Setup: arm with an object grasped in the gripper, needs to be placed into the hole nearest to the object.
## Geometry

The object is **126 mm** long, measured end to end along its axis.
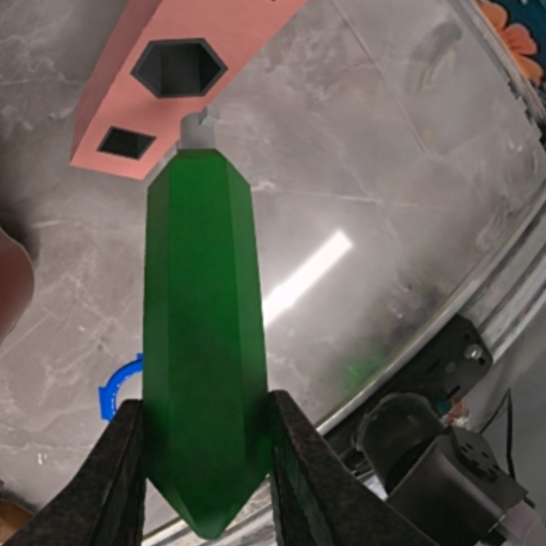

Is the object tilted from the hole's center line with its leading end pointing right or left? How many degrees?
right, 1 deg
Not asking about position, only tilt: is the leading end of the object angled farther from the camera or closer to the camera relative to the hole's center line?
farther
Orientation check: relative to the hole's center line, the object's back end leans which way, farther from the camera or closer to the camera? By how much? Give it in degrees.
closer, 6 deg
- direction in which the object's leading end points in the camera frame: [-0.02, -0.88, 0.48]
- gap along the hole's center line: 24 mm
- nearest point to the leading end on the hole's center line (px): [180, 120]
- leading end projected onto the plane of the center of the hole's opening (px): [194, 73]
